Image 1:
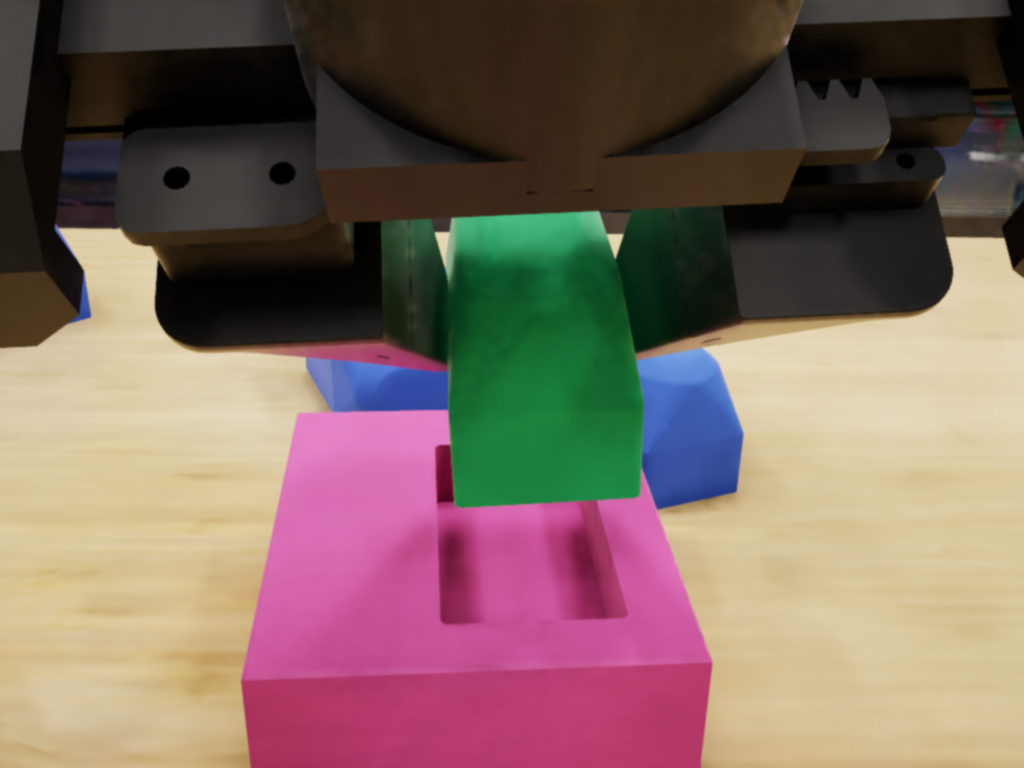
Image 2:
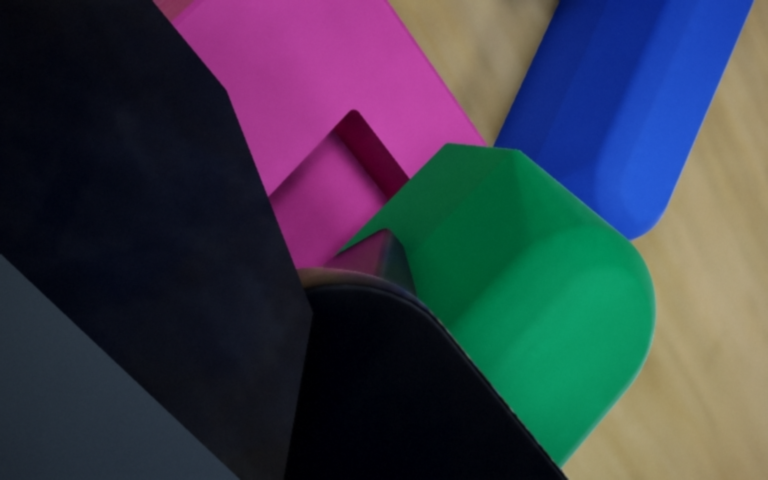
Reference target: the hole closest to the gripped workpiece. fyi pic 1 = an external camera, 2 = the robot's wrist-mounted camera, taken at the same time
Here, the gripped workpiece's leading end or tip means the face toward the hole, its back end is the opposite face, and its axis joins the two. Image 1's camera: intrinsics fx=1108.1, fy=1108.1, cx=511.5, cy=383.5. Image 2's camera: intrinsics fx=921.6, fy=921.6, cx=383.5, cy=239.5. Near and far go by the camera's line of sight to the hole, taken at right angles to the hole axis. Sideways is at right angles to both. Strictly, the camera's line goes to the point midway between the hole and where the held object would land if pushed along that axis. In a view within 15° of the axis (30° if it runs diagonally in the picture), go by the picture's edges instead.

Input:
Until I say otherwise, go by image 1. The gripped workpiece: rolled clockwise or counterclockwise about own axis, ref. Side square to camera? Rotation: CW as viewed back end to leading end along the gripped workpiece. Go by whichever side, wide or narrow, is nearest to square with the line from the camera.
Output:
Counterclockwise
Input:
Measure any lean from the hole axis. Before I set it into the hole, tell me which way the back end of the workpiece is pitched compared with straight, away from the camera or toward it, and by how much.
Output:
Toward the camera by 5°
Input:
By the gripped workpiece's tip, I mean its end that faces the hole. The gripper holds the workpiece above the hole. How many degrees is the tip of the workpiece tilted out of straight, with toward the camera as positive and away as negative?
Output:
-5°
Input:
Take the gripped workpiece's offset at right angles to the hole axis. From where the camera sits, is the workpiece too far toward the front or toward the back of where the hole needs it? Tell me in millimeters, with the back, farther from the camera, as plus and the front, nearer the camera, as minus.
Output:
-2 mm
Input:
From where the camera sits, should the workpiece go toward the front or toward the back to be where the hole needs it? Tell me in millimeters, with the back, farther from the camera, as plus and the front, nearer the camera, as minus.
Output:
+2 mm
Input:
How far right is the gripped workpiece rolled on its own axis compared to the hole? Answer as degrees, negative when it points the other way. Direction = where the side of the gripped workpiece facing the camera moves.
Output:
-1
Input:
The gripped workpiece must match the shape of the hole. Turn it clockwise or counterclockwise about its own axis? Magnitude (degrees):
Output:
Counterclockwise, 1°
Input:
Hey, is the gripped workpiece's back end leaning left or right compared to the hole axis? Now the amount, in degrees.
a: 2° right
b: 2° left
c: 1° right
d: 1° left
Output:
b
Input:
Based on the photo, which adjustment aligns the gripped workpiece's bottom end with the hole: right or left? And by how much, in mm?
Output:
Left, 2 mm
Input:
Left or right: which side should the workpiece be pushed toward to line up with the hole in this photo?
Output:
left
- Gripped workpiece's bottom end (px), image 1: (534, 404)
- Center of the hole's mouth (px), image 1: (519, 520)
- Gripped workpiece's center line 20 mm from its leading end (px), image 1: (532, 312)
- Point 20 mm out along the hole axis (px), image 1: (521, 435)
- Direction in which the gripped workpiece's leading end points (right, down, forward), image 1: [0.03, 0.86, 0.51]
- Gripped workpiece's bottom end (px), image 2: (370, 347)
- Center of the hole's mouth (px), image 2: (292, 296)
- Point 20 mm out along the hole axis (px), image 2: (347, 317)
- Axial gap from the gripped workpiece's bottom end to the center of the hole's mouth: 28 mm
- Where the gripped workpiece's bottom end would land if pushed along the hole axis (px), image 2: (289, 314)
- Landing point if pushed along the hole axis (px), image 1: (530, 527)
